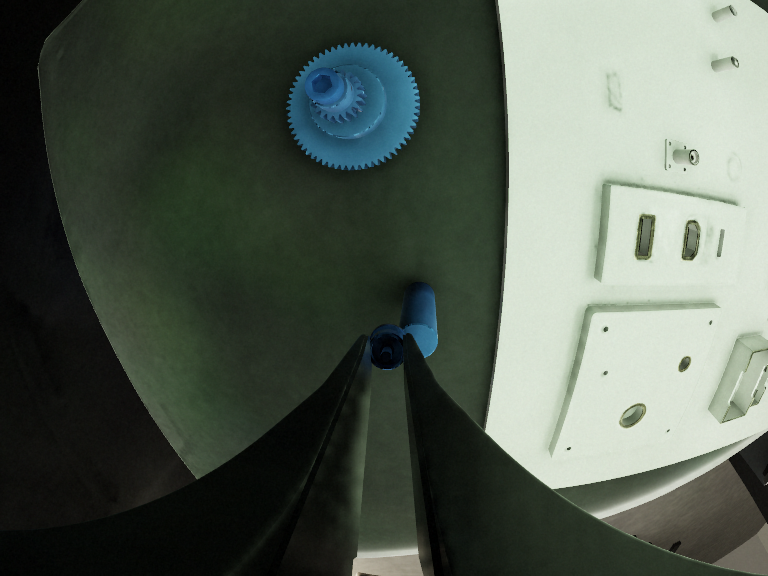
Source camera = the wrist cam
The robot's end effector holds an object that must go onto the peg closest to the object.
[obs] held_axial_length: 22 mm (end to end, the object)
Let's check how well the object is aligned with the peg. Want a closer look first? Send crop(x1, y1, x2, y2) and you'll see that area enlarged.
crop(300, 300, 460, 460)
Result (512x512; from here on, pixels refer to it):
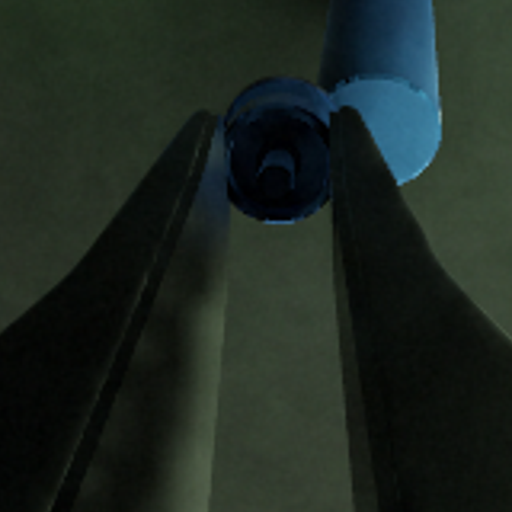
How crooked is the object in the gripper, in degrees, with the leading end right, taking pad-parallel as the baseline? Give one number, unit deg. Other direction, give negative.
0
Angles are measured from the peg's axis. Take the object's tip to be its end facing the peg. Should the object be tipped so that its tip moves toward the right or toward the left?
Its tip should move toward the right.
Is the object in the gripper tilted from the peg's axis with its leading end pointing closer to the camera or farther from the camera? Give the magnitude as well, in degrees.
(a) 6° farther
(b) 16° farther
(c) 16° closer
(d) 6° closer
b
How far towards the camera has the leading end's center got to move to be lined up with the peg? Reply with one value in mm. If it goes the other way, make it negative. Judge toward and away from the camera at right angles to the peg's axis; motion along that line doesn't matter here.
0
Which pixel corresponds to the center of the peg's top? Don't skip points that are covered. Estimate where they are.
(375, 134)
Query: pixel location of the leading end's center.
(283, 133)
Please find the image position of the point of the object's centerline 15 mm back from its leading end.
(278, 165)
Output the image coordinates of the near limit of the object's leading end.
(289, 74)
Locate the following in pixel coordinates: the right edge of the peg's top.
(441, 141)
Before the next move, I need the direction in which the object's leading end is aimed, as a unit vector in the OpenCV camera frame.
[0.05, -0.07, 1.00]
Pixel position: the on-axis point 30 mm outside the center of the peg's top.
(367, 282)
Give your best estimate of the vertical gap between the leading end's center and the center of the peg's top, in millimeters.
3
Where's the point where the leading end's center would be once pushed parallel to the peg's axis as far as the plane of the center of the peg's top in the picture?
(285, 120)
